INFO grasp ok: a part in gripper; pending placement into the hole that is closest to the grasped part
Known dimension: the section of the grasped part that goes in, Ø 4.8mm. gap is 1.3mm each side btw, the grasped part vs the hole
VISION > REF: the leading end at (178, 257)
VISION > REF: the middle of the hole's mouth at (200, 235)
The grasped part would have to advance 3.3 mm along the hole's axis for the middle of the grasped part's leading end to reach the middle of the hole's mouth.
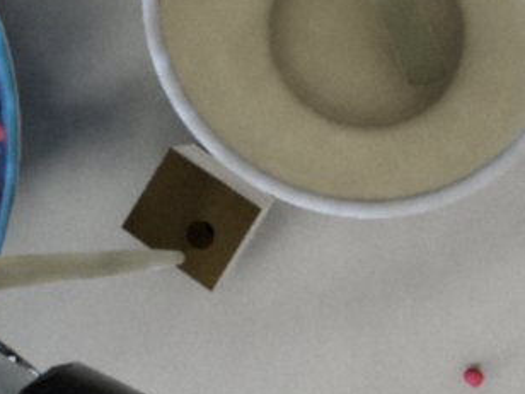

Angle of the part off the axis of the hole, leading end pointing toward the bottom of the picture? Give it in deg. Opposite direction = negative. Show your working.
Leading end at (178, 257)
50 mm back along its center line: (128, 261)
If it were straight, that would be at (141, 283)
The difference has a component of 21.2 px toward the top of the picture
At about 4.77 px/mm, that's 21.2 / 4.77 = 4.4 mm
Its tail end leans asin(4.4 / 50) = 5° that way, so its leading end points toward the bottom of the picture
Final answer: 5

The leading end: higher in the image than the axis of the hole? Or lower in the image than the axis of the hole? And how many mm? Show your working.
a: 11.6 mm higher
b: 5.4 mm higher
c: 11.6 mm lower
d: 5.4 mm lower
Leading end at (178, 257), hole at (200, 235)
Gap along the axis ≈ 3.3 mm
Pushed straight in, it lands at (180, 255)
Its miss has a component of 21.4 px toward the bottom of the picture
Scale that way ≈ 3.95 px/mm
Offset = 21.4 / 3.95 = 5.4 mm
Final answer: d

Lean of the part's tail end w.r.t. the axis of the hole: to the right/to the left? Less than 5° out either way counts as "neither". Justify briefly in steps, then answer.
Leading end at (178, 257)
50 mm back along its center line: (128, 261)
If it were straight, that would be at (141, 283)
The difference has a component of 13.3 px to the left
At about 4.47 px/mm, that's 13.3 / 4.47 = 3.0 mm
Its tail end leans asin(3.0 / 50) = 3° that way, so its leading end points to the right
Final answer: neither

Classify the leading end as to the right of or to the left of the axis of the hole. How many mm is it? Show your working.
Leading end at (178, 257), hole at (200, 235)
Gap along the axis ≈ 3.3 mm
Pushed straight in, it lands at (180, 255)
Its miss has a component of 19.9 px to the left
Scale that way ≈ 3.77 px/mm
Offset = 19.9 / 3.77 = 5.3 mm
Final answer: left, 5.3 mm
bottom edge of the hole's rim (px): (200, 249)
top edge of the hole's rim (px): (200, 220)
